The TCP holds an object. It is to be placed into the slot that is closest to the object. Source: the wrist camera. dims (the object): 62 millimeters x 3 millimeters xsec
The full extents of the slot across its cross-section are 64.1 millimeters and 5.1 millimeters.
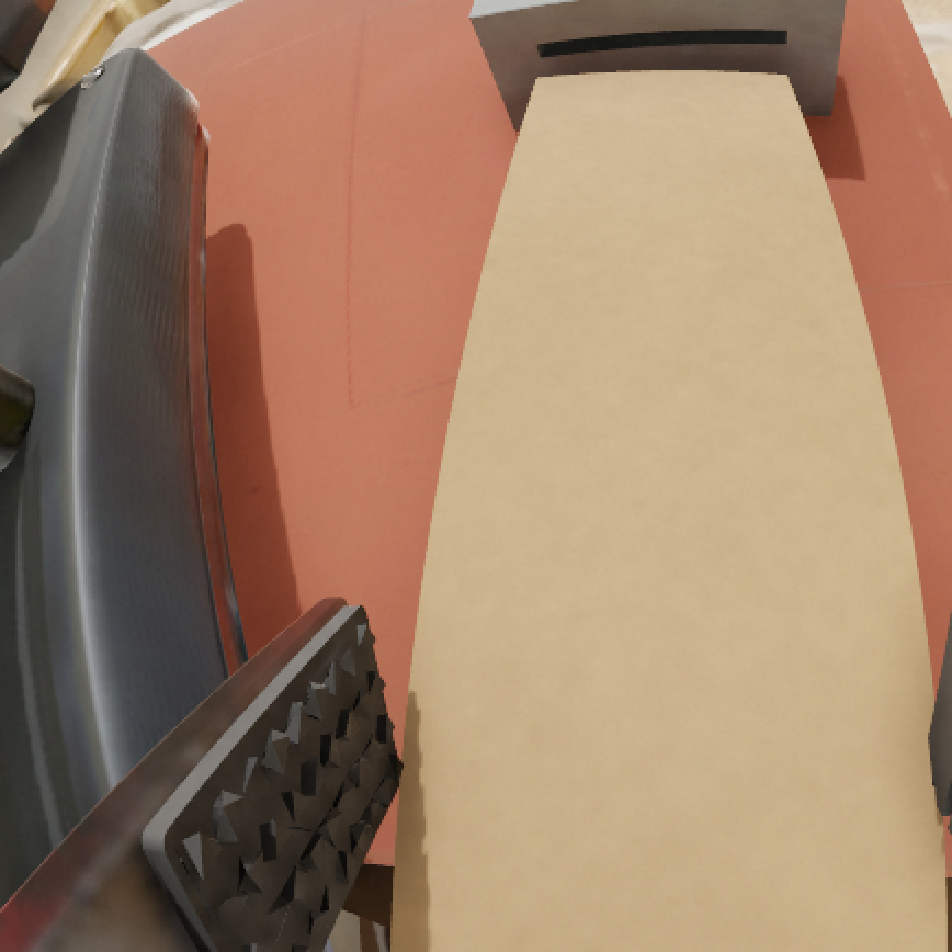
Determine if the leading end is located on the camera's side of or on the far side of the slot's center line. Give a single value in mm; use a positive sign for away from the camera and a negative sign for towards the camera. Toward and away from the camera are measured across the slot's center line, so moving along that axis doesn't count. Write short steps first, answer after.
Leading end at (661, 75), slot at (661, 38)
Gap along the axis ≈ 14.1 mm
Pushed straight in, it lands at (662, 46)
Its miss has a component of 7.9 px away from the camera
Scale that way ≈ 2.8 px/mm
Offset = 7.9 / 2.8 = 2.8 mm
Answer: 2.8
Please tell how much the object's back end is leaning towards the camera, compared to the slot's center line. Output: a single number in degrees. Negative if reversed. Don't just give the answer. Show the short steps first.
If it were straight, the object would be seen about 37° from end-on
It's seen about 23° from end-on
Its back end leans 37 - 23 = 14° towards the camera, so its leading end points away from the camera
Answer: 14
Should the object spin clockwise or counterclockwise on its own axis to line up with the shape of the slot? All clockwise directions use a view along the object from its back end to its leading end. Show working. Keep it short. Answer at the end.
Across its leading end, its midline runs from (537, 82) to (786, 79)
Matched to the slot, that would run from (538, 89) to (787, 72)
So it's rolled about 4° clockwise
Answer: counterclockwise
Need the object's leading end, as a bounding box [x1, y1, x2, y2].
[536, 74, 787, 87]
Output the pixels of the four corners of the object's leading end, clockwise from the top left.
(536, 77), (787, 74), (786, 84), (538, 87)
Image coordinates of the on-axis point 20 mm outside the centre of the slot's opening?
(661, 80)
